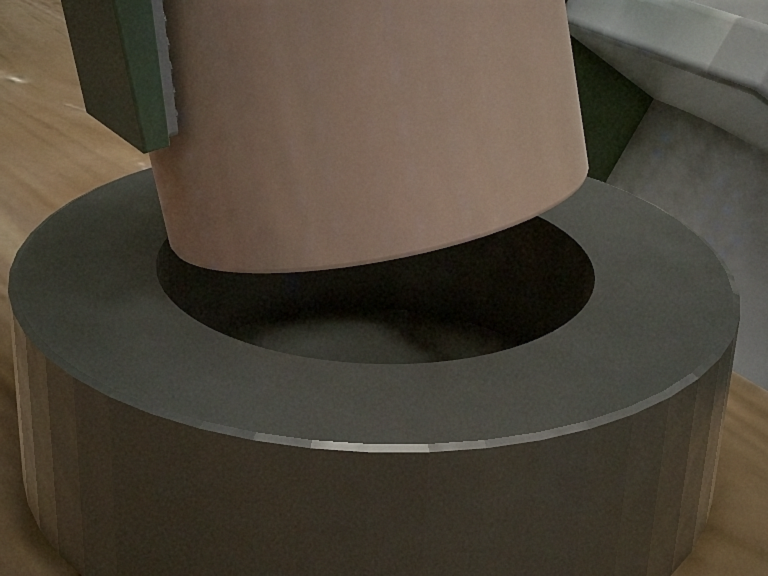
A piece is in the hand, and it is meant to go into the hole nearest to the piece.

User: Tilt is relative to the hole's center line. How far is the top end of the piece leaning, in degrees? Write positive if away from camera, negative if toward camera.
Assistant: +8°
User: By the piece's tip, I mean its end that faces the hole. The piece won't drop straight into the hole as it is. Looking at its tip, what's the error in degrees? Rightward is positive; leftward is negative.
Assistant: +12°
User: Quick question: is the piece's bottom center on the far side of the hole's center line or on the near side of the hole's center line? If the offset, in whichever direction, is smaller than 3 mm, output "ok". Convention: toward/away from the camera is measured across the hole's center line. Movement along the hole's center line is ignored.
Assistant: far side
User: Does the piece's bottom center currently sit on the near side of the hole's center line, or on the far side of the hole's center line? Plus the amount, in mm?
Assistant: 3.7 mm to the far side
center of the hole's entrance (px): [376, 260]
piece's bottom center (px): [378, 202]
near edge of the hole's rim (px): [372, 363]
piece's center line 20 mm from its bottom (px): [358, 98]
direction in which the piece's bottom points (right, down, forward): [0.18, 0.94, 0.30]
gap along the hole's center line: 10.3 mm
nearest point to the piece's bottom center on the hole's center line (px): [377, 210]
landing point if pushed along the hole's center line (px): [376, 252]
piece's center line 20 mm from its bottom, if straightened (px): [382, 100]
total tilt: 14°
